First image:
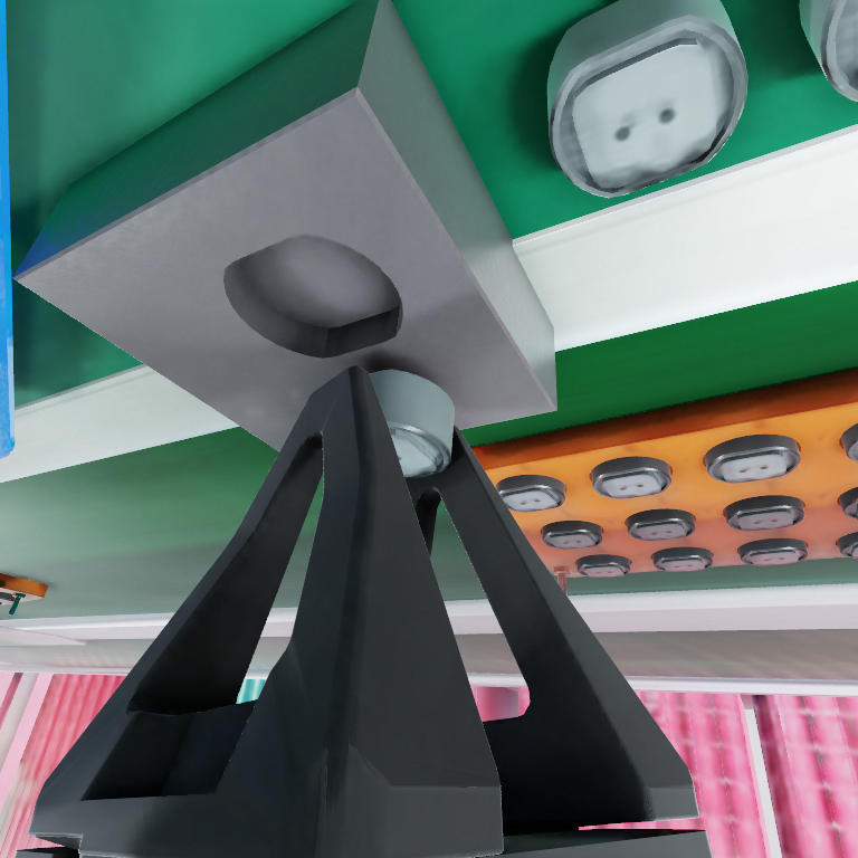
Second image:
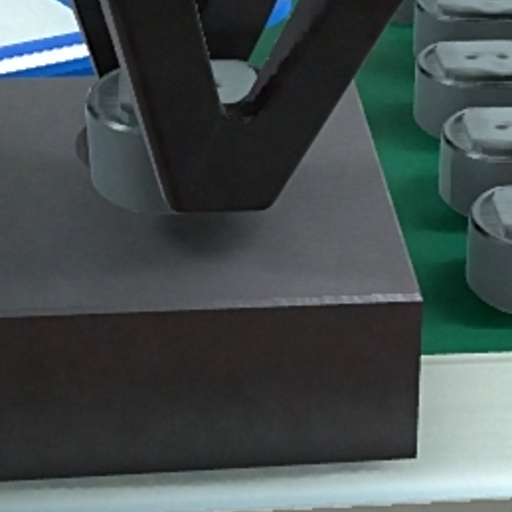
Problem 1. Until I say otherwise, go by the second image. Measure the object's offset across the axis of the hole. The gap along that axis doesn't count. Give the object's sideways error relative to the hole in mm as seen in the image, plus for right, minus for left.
+1.4 mm

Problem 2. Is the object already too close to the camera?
Yes
